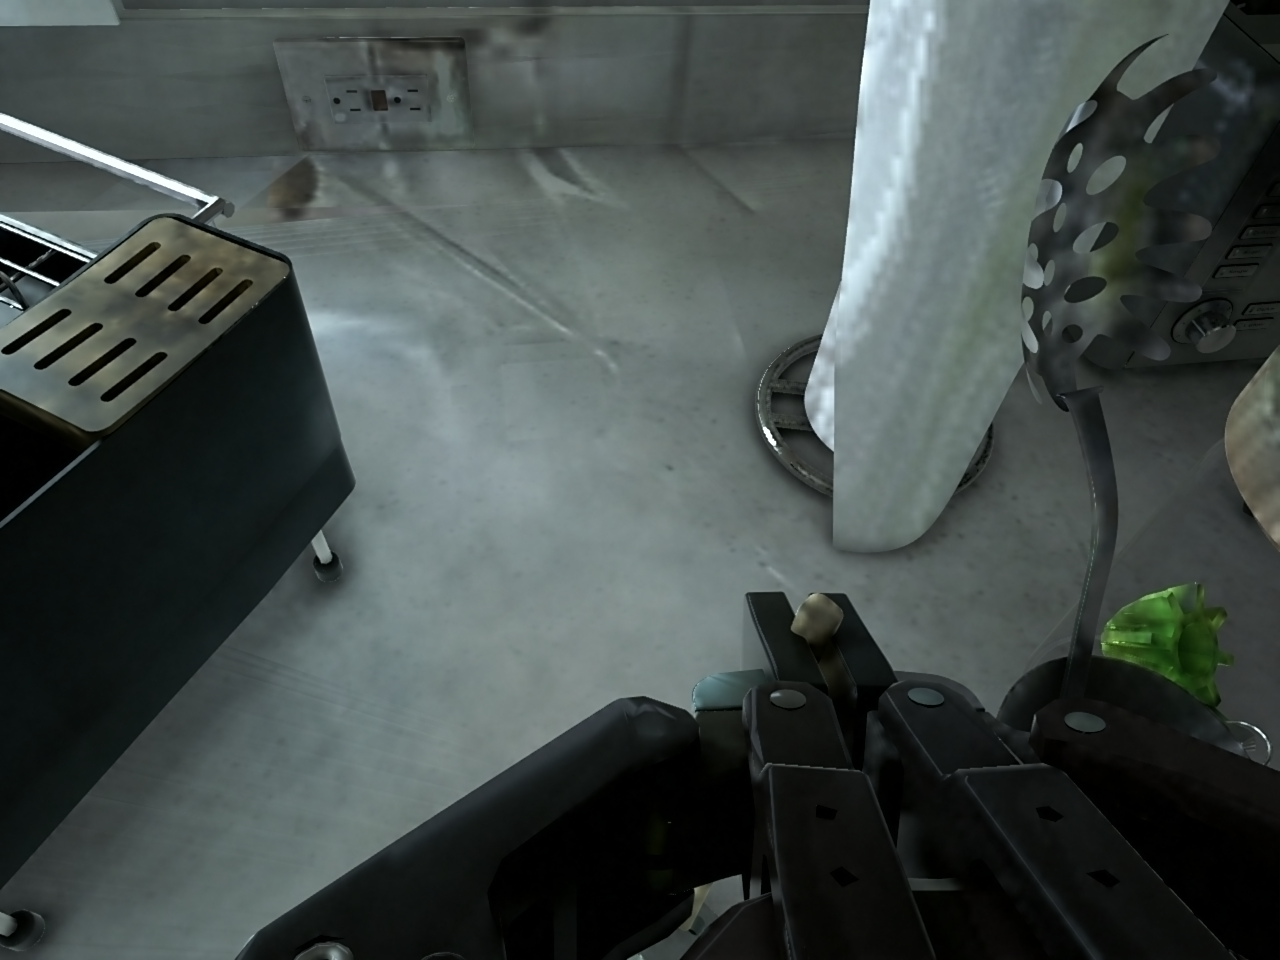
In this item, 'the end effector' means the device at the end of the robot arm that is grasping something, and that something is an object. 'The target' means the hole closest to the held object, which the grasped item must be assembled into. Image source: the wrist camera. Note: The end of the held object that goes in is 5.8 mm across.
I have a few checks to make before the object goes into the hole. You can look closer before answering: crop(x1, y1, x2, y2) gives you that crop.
crop(640, 860, 740, 960)
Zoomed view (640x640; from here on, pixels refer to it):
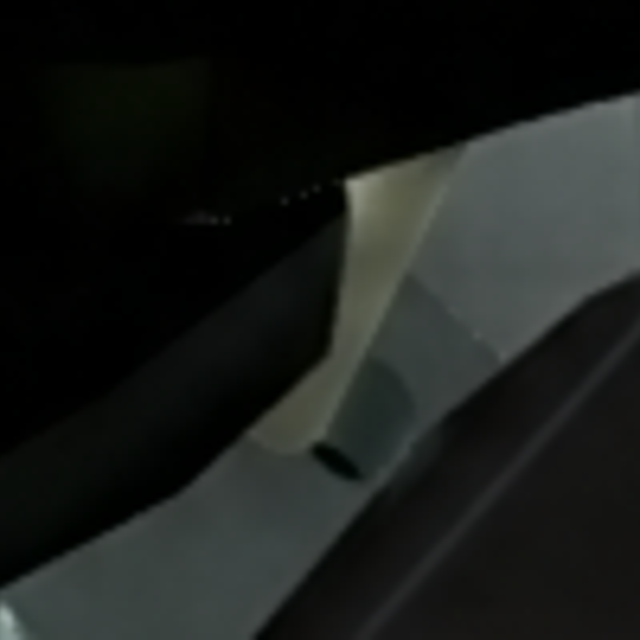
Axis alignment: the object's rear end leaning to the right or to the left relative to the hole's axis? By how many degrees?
left, 0.3°
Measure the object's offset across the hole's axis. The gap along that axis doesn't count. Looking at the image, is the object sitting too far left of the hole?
Yes
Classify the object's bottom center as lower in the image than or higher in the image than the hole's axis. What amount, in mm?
lower, 0.4 mm
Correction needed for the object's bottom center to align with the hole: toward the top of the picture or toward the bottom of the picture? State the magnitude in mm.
up, 0.4 mm
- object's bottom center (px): (282, 403)
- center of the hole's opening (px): (358, 417)
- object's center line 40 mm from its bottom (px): (351, 247)
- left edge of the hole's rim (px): (298, 416)
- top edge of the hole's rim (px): (355, 352)
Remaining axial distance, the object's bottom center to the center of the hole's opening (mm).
Can't tell exactly from nearly end-on: roughly 0 to 27 mm. A side view would help.
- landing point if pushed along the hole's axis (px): (272, 424)
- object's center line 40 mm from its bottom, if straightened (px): (354, 246)
